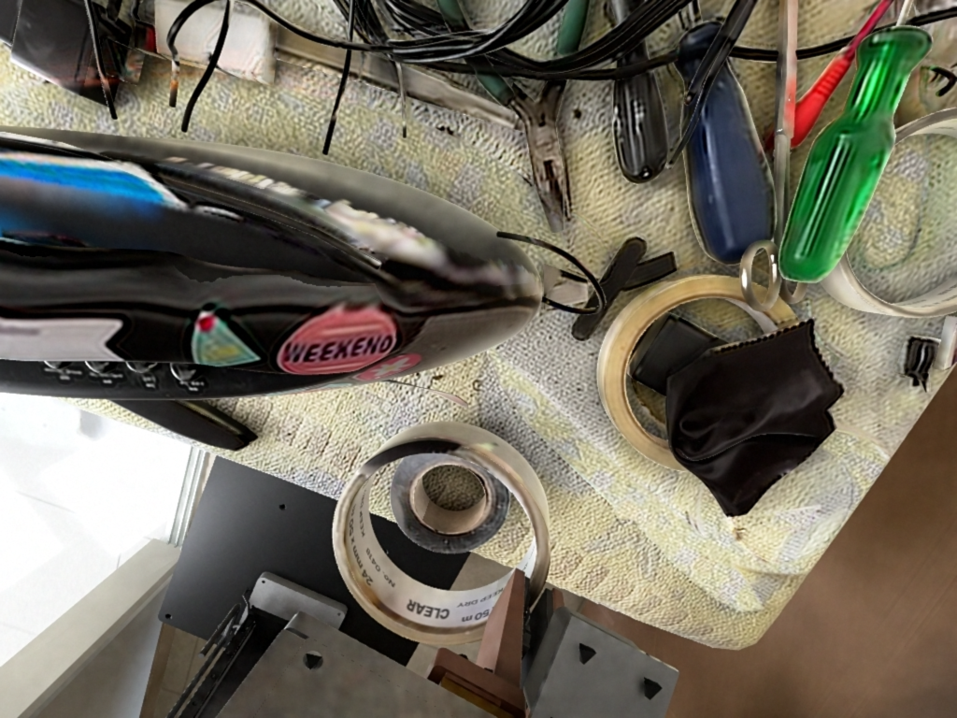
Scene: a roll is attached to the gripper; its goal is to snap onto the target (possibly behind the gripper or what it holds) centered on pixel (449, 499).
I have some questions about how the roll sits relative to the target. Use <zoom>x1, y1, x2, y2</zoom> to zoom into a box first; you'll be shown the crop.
<zoom>300, 390, 590, 680</zoom>
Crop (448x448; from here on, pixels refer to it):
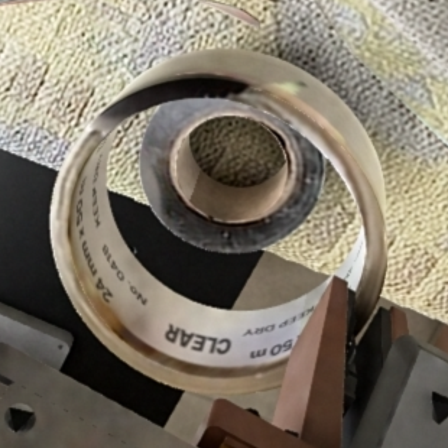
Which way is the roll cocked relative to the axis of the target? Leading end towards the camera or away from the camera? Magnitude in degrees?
5° away
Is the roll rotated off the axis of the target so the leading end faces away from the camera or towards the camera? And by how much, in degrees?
5° away
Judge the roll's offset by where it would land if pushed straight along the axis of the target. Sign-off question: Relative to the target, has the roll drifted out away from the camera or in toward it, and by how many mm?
In toward the camera, 13 mm
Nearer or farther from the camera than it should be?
nearer
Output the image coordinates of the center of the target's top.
(231, 169)
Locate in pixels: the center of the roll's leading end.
(233, 190)
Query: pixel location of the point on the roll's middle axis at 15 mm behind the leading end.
(224, 214)
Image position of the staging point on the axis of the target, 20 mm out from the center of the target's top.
(224, 202)
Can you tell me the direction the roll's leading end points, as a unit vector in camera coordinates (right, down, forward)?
[0.12, -0.14, 0.98]
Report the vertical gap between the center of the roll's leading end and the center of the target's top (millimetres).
31
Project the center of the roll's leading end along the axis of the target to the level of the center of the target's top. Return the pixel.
(242, 139)
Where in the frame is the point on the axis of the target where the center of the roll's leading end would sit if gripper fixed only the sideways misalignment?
(220, 223)
